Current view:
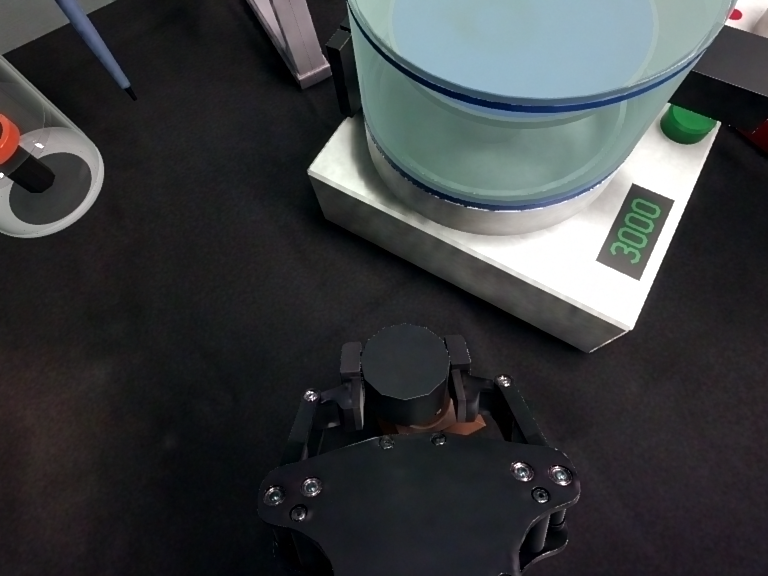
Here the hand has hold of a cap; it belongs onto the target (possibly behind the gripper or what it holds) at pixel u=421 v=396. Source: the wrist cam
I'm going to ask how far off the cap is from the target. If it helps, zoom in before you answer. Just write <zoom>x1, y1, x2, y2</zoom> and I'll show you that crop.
<zoom>340, 310, 510, 480</zoom>
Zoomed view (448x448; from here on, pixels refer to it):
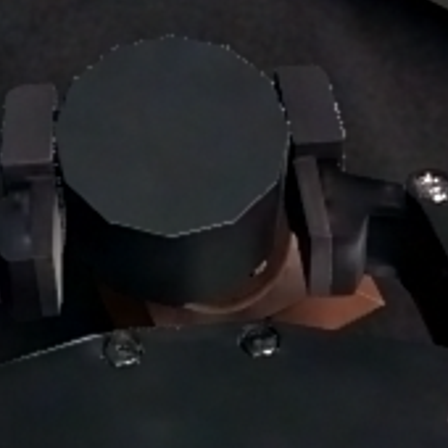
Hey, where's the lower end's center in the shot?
x=173, y=204
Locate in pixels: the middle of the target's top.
x=215, y=227
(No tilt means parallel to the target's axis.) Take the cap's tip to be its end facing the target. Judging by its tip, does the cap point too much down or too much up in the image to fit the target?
down
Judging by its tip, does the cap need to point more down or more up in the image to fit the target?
up
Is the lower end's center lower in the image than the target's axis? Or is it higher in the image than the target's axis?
Higher
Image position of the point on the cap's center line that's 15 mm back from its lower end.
x=171, y=154
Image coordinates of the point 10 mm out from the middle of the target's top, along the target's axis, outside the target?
x=216, y=220
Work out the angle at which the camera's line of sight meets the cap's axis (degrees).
30
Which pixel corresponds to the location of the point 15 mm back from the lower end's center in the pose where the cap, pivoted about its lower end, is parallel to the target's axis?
x=171, y=191
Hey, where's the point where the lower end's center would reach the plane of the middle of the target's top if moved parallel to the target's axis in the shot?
x=174, y=210
